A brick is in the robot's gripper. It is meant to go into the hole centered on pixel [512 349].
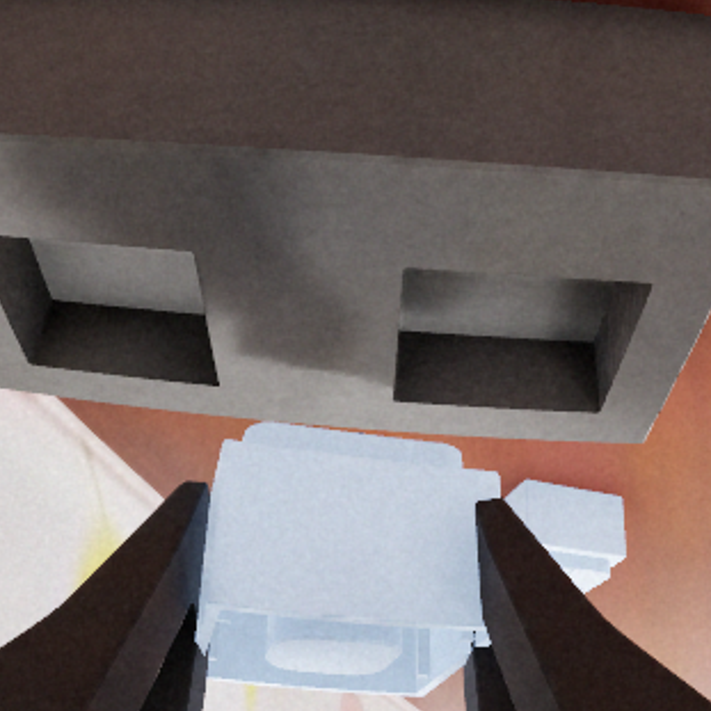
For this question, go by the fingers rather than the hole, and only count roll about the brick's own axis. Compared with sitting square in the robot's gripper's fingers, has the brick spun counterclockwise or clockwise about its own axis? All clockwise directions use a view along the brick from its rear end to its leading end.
Clockwise
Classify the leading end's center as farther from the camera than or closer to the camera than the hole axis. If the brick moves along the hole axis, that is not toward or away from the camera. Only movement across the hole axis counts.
Closer
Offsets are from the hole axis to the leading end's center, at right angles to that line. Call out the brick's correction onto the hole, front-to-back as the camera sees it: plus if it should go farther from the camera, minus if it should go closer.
+4 mm
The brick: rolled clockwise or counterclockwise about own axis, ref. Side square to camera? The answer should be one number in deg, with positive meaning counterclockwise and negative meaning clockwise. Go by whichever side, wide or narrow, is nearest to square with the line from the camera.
-11.8
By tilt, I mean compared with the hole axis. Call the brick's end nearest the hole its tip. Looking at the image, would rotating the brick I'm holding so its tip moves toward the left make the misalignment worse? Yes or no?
Yes
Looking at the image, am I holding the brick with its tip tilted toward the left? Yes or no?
Yes
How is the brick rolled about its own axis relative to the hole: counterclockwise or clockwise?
Clockwise
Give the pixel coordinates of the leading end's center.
(336, 480)
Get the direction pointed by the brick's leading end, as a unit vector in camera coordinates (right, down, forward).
[0.02, -0.71, 0.71]
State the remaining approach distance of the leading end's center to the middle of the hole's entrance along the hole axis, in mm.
25 mm
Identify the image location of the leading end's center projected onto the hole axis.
(514, 503)
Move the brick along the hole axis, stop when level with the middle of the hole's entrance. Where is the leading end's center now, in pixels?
(354, 325)
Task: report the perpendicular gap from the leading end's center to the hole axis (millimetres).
24 mm
